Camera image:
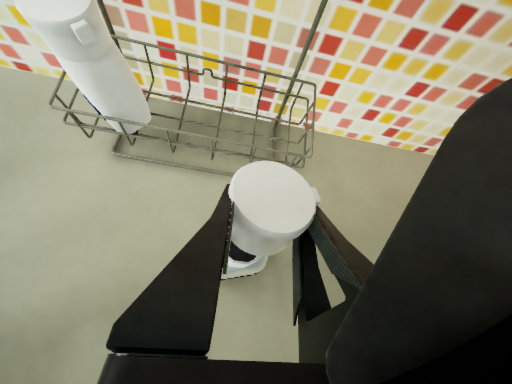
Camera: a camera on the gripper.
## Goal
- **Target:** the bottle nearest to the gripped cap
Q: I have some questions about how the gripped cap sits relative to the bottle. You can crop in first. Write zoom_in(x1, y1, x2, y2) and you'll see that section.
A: zoom_in(190, 170, 320, 300)
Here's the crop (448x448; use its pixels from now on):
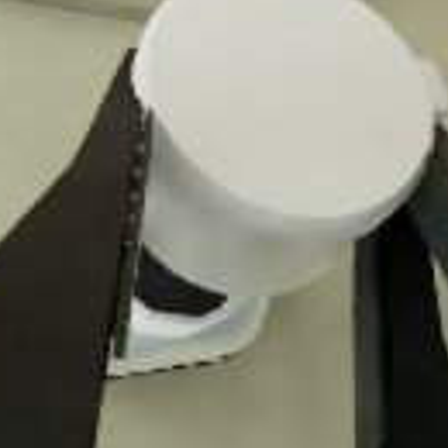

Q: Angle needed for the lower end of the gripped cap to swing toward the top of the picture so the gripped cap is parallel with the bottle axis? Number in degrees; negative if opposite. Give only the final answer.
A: 11

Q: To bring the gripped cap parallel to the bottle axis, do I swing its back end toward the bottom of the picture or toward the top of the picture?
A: Down

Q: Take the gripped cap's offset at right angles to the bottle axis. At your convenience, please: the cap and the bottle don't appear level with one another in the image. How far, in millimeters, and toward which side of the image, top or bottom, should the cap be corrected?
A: Toward the bottom, 4 mm

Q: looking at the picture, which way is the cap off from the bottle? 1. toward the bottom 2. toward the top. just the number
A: 2

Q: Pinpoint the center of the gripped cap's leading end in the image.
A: [237, 178]

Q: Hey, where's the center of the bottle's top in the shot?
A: [185, 226]

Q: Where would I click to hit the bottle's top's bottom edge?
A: [183, 325]

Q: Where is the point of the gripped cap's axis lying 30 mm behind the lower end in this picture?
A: [291, 83]

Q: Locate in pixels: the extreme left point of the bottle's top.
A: [89, 222]

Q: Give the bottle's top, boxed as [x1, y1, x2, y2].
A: [90, 136, 277, 324]

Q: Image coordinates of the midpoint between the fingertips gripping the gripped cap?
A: [265, 104]

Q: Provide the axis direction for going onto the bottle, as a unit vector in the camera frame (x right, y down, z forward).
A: [-0.18, 0.39, 0.90]

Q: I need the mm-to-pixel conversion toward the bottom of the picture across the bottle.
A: 5.2

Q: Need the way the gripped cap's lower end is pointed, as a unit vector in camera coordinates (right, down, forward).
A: [-0.25, 0.56, 0.79]

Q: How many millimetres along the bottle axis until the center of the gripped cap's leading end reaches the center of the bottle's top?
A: Can't tell exactly when looking along the axis: about 6 to 22 mm. A side view would help.

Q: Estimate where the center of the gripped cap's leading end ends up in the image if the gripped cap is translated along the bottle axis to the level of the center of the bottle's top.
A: [218, 205]

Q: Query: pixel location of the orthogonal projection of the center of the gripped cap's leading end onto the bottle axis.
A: [201, 201]

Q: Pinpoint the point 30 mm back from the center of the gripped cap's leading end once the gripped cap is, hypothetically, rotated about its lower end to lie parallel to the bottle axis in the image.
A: [279, 119]
